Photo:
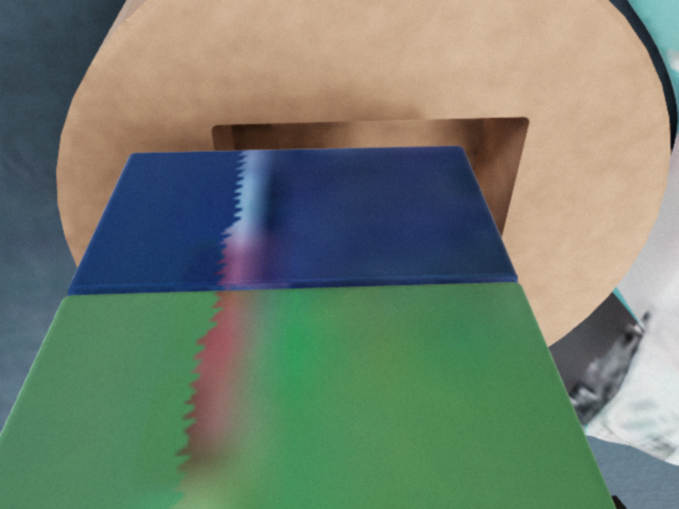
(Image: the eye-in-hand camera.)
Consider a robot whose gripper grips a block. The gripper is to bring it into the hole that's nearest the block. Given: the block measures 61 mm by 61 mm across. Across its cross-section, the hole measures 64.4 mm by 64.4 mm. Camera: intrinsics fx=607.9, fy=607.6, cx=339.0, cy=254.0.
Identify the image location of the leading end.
(304, 274)
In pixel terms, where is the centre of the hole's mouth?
(367, 242)
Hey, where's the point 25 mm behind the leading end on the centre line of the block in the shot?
(303, 363)
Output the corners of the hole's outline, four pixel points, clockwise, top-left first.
(210, 125), (530, 116), (480, 326), (243, 336)
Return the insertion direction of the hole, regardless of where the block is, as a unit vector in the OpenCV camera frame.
[-0.06, -0.67, 0.74]
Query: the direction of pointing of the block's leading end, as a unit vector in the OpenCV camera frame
[-0.04, -0.62, 0.78]
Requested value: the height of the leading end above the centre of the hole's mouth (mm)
14 mm
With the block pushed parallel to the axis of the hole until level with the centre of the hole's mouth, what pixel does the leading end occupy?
(303, 231)
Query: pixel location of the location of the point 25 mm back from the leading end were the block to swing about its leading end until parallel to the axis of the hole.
(305, 369)
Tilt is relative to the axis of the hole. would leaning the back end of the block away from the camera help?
yes
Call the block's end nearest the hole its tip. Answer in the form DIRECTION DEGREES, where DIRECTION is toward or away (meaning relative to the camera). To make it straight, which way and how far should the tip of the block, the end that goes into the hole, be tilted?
toward 3.8
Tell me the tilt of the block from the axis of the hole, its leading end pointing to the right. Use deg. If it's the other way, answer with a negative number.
0.5
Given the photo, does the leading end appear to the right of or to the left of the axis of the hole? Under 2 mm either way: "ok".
Left
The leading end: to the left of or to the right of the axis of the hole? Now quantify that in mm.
Left, 15 mm
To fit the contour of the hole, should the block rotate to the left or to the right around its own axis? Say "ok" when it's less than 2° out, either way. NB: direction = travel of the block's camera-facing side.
ok
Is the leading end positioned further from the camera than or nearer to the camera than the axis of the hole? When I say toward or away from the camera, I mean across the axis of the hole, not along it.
Nearer
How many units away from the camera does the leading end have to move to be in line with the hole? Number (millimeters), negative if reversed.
5
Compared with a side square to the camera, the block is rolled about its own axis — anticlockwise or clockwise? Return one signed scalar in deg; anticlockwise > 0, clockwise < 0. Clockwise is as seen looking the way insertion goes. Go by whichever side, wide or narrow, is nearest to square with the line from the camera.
2.2
